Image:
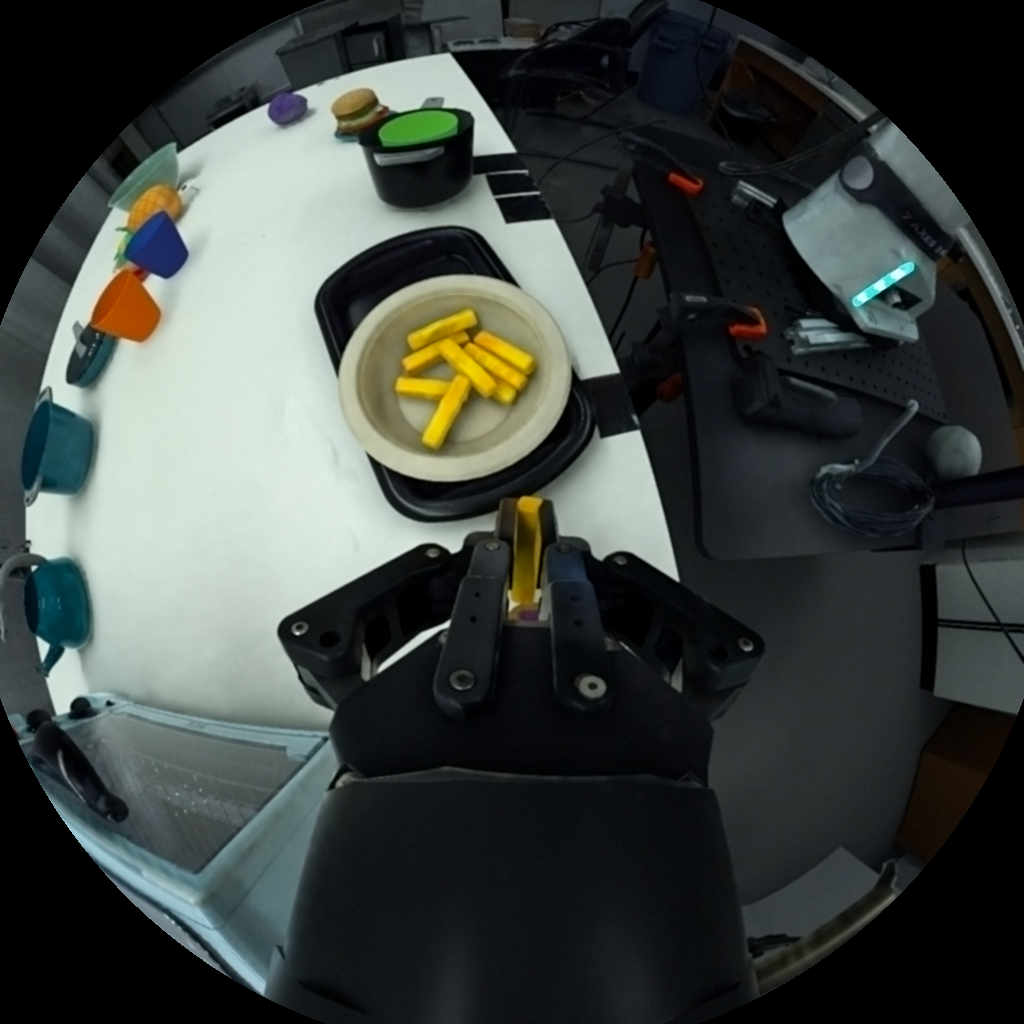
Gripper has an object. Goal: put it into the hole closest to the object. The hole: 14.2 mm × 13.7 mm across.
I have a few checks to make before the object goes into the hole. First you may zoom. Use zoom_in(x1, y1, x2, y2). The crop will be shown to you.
zoom_in(420, 500, 570, 650)
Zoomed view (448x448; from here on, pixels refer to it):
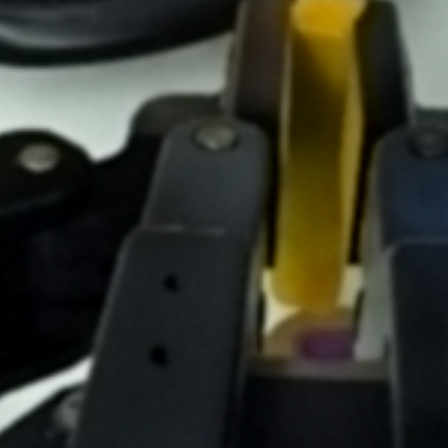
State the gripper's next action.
Roll the object 16 deg counterclockwise, as seen from its back end. Move the object 7.1 mm right and 4.8 mm away from the camera. Then slide it straight in.
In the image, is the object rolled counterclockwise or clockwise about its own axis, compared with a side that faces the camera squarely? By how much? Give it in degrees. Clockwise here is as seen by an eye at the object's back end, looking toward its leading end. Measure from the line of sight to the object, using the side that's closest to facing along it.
clockwise, 11 deg
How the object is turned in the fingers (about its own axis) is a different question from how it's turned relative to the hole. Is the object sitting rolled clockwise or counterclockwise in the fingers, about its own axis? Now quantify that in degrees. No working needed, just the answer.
clockwise, 13 deg
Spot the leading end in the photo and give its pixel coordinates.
(308, 293)
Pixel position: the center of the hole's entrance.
(341, 359)
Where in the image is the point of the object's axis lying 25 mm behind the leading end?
(318, 170)
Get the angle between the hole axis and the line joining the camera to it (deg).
45 deg
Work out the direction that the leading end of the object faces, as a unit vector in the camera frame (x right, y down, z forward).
[-0.05, 0.88, 0.47]
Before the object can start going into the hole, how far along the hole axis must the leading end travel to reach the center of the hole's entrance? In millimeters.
19.2 mm
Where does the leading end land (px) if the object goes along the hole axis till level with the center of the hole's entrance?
(299, 374)
